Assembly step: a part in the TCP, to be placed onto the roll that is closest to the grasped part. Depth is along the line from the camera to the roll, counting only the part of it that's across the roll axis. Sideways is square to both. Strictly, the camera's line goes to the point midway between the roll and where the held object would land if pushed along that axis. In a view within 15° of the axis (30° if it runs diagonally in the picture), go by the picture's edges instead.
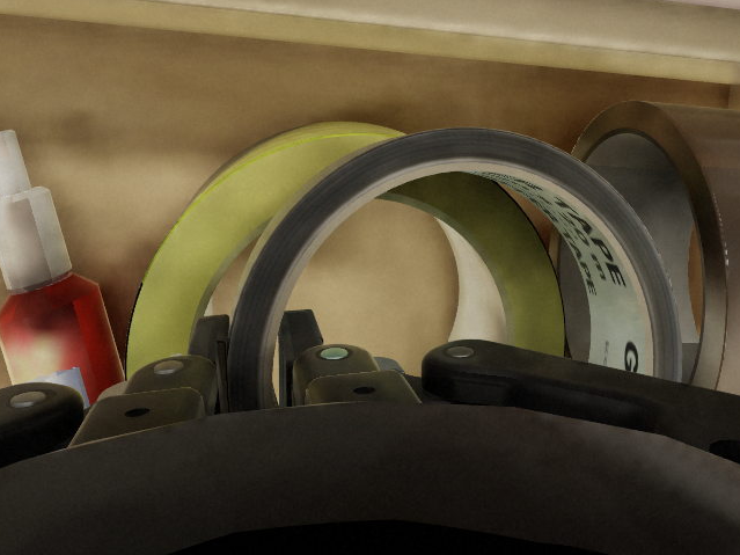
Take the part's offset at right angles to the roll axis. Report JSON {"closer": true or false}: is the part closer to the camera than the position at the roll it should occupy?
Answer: {"closer": true}
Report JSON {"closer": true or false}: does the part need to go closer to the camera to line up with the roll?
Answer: {"closer": false}
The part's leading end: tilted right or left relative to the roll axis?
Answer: Left
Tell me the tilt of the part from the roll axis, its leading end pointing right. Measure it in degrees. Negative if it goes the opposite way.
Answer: -4.4
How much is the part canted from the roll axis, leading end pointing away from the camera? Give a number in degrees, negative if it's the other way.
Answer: 6.0
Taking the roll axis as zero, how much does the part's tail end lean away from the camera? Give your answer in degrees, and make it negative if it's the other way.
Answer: -6.0
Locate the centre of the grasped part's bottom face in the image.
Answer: (438, 336)
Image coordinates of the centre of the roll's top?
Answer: (358, 354)
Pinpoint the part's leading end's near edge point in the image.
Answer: (353, 151)
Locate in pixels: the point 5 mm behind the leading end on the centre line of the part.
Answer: (444, 341)
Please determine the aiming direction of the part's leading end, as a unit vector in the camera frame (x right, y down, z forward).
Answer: [-0.23, 0.08, 0.97]
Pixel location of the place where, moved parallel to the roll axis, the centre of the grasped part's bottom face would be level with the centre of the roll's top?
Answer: (425, 314)
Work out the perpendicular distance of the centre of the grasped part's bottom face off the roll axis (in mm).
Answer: 18.8 mm
